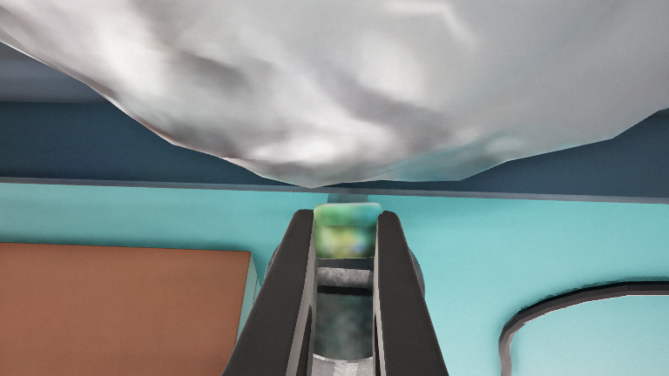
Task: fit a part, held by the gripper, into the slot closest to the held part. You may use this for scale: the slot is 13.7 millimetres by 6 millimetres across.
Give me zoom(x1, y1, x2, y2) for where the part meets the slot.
zoom(280, 210, 410, 340)
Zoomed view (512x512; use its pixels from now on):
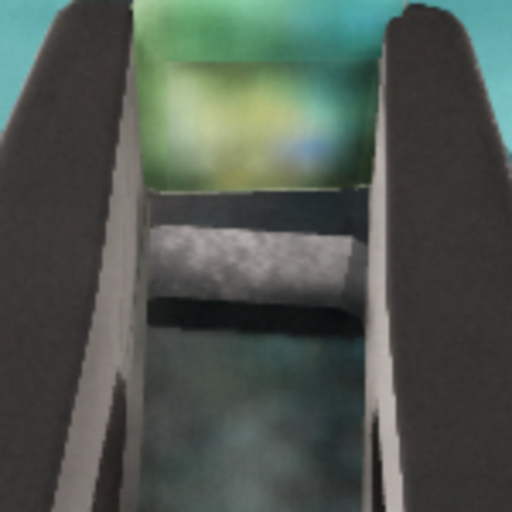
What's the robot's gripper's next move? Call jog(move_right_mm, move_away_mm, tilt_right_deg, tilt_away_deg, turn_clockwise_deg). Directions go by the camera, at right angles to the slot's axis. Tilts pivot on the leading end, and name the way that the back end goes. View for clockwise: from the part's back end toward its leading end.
jog(0.5, 0.9, 1, 0, 5)
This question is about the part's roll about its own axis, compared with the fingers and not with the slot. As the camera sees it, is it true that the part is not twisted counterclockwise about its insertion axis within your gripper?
No
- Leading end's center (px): [259, 164]
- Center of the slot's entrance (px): [255, 281]
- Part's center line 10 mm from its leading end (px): [267, 47]
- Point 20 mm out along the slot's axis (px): [280, 74]
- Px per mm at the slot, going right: 19.0
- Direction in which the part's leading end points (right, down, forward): [-0.02, 0.60, 0.80]
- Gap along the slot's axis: 13.4 mm
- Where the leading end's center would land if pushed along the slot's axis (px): [244, 295]
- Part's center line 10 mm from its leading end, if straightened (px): [272, 47]
